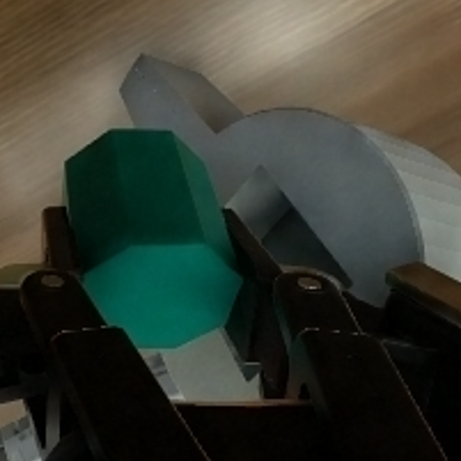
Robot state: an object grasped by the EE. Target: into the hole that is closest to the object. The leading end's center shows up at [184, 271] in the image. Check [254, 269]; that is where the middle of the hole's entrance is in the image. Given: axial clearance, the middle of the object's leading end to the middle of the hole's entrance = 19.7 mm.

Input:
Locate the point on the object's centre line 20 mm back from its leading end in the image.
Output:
[138, 233]

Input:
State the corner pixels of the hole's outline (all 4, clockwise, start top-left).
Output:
[260, 163], [354, 283], [247, 383], [181, 259]

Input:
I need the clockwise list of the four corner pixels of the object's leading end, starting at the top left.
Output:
[144, 232], [197, 201], [235, 321], [169, 353]

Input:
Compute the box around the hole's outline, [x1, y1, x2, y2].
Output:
[181, 163, 354, 383]

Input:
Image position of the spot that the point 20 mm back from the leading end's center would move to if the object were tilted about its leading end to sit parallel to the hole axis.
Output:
[122, 261]

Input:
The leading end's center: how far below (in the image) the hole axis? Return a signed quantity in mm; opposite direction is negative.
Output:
4

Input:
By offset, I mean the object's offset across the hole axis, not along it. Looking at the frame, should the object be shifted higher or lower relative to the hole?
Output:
Higher

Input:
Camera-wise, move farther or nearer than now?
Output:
Nearer

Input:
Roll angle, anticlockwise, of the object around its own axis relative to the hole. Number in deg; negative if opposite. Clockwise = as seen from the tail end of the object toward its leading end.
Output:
-6.6

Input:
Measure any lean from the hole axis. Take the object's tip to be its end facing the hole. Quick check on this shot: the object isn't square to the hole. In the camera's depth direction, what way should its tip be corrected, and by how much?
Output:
Toward the camera, 8.3°

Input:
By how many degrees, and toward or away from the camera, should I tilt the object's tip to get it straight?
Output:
8.3 degrees, toward the camera.

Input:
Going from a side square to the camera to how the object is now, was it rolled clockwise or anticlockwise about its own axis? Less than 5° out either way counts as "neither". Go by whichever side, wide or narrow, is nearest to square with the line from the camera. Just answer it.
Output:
clockwise

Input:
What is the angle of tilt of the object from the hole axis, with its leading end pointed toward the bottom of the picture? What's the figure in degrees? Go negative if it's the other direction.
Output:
21.7

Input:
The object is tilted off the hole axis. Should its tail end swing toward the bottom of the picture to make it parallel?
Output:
yes
